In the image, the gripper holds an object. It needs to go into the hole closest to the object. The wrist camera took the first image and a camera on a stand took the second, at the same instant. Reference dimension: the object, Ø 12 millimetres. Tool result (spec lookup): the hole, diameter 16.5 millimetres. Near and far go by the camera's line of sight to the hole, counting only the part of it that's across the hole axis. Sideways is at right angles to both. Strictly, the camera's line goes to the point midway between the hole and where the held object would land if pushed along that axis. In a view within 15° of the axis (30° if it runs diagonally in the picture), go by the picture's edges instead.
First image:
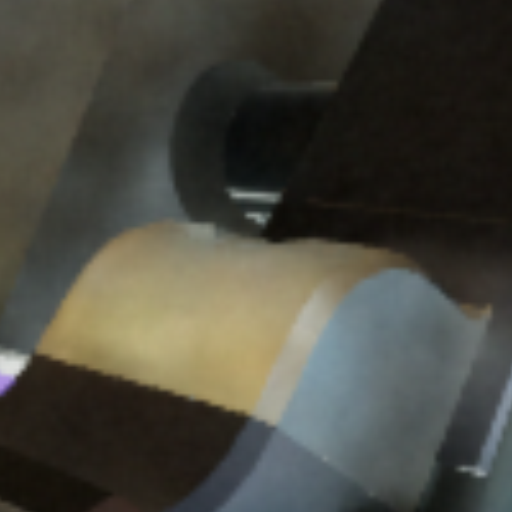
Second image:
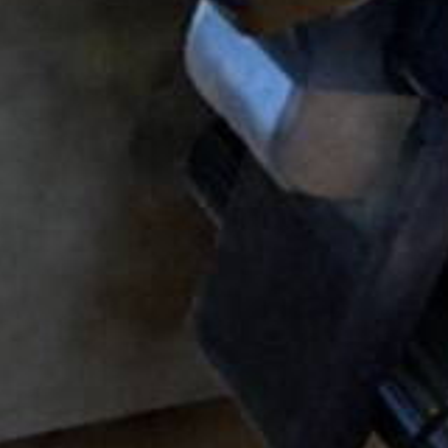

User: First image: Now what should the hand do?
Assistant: It's lined up and straight, so push it straight in.
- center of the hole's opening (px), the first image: (240, 150)
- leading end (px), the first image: (271, 154)
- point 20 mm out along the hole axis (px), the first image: (425, 159)
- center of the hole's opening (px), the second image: (203, 134)
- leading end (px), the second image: (237, 154)
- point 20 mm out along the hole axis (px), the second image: (291, 248)
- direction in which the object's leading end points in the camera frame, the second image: [-0.53, -0.61, 0.58]
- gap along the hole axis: 5.1 mm
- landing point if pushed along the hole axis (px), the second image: (216, 126)
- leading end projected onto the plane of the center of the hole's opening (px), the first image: (228, 152)
